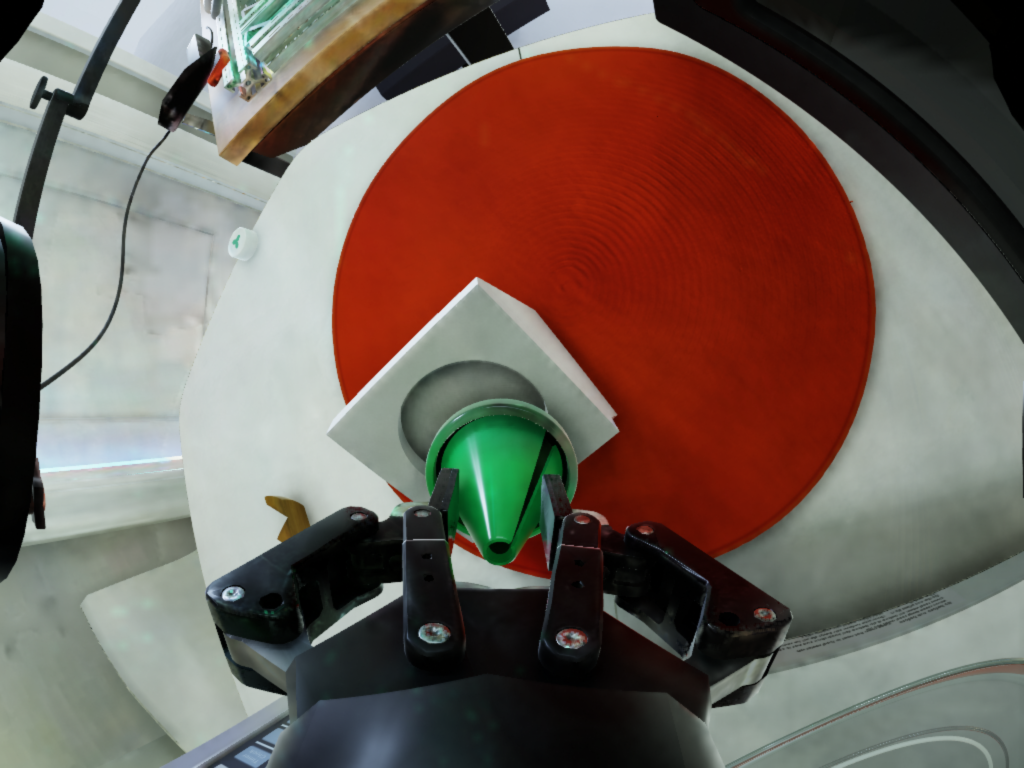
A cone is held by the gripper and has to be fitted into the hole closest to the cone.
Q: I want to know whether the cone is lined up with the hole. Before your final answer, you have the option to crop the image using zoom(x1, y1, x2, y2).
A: zoom(360, 270, 740, 650)
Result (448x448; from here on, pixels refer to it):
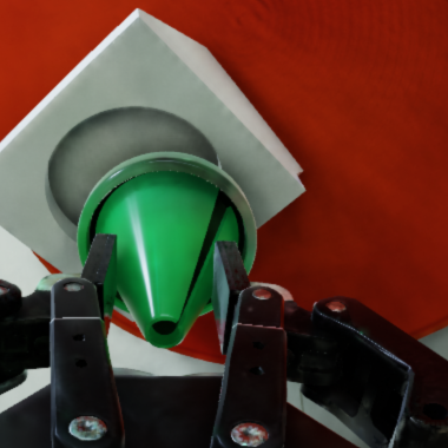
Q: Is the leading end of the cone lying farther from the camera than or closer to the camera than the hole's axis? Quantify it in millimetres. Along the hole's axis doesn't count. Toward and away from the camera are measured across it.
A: 17.6 mm farther
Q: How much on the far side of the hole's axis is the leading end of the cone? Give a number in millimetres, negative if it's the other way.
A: 17.6
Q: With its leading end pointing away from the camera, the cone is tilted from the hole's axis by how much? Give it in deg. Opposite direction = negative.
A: 12
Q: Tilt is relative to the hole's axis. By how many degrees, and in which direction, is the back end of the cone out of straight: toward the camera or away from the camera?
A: 12°, toward the camera
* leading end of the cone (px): [167, 235]
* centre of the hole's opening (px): [134, 189]
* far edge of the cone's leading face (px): [172, 309]
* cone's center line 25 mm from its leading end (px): [166, 263]
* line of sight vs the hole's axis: 31 degrees
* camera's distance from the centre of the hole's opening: 21.5 cm
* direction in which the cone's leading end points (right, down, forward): [-0.01, -0.23, 0.97]
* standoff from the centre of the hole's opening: 8.7 mm
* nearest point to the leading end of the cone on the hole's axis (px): [134, 201]
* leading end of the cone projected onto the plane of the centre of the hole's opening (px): [165, 223]
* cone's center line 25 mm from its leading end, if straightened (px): [172, 275]
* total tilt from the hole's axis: 13 degrees
